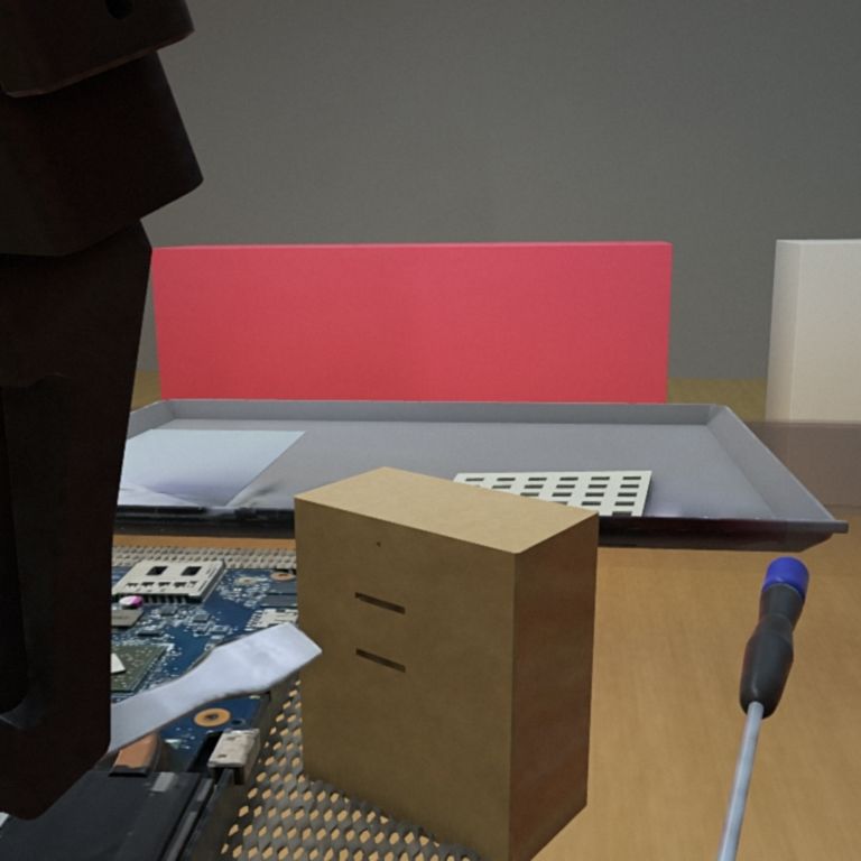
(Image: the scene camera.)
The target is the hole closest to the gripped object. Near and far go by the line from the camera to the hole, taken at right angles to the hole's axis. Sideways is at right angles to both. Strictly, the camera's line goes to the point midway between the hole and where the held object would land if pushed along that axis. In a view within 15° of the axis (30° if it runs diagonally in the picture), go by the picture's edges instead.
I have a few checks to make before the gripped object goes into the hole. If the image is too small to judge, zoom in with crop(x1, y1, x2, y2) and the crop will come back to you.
crop(140, 470, 490, 820)
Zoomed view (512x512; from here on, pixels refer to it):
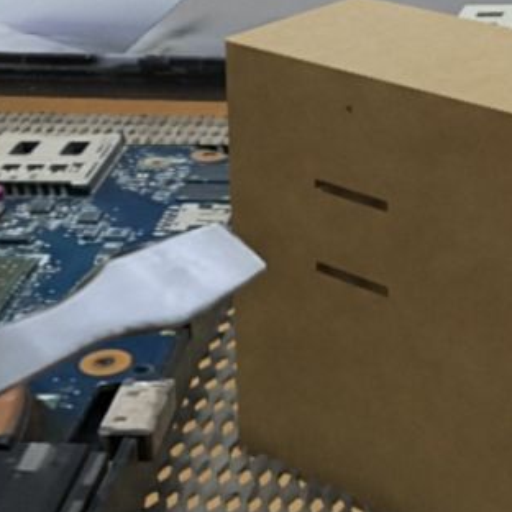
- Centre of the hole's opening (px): (350, 195)
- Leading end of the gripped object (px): (246, 243)
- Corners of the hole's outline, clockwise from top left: (314, 178), (388, 201), (388, 212), (314, 188)
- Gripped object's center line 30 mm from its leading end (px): (57, 334)
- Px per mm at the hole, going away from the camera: 5.1
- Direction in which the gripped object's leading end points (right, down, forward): [0.61, -0.17, 0.78]

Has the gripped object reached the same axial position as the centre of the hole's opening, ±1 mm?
No
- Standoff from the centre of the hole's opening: 19.8 mm
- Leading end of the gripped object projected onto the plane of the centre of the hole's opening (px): (347, 194)
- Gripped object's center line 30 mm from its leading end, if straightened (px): (56, 335)

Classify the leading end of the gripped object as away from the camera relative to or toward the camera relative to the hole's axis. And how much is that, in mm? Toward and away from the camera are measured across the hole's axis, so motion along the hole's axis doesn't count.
Away, 0.5 mm

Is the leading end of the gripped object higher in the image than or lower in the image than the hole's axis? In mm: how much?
Higher, 0.2 mm

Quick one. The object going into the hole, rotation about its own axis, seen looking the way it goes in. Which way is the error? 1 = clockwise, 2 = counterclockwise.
1

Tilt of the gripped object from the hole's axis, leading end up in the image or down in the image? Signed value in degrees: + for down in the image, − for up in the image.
+0.1
